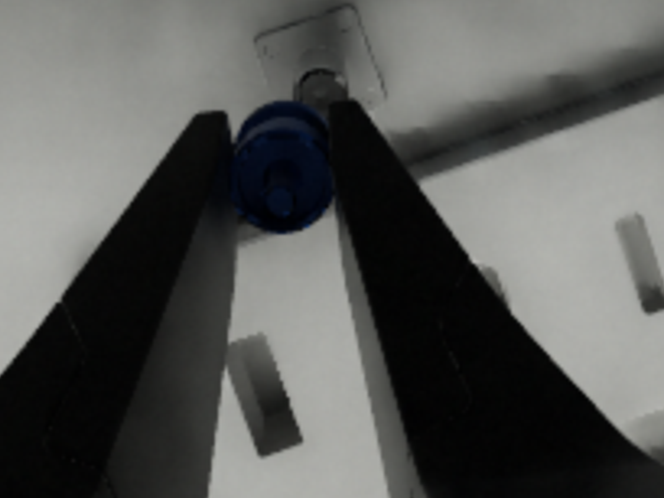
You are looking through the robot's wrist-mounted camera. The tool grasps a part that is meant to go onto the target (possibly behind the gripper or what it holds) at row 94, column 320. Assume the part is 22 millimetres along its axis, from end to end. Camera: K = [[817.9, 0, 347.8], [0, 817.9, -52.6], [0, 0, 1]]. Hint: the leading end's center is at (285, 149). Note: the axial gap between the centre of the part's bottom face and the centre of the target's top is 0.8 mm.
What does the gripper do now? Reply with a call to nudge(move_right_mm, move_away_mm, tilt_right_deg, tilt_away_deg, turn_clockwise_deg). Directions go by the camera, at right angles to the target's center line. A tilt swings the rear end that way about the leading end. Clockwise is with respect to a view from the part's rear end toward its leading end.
nudge(4.6, -8.1, 0, 2, 0)
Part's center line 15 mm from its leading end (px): (282, 182)
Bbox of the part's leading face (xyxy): [234, 99, 336, 200]
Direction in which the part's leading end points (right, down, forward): [-0.05, -0.03, 1.00]
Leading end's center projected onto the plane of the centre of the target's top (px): (286, 147)
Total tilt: 2°
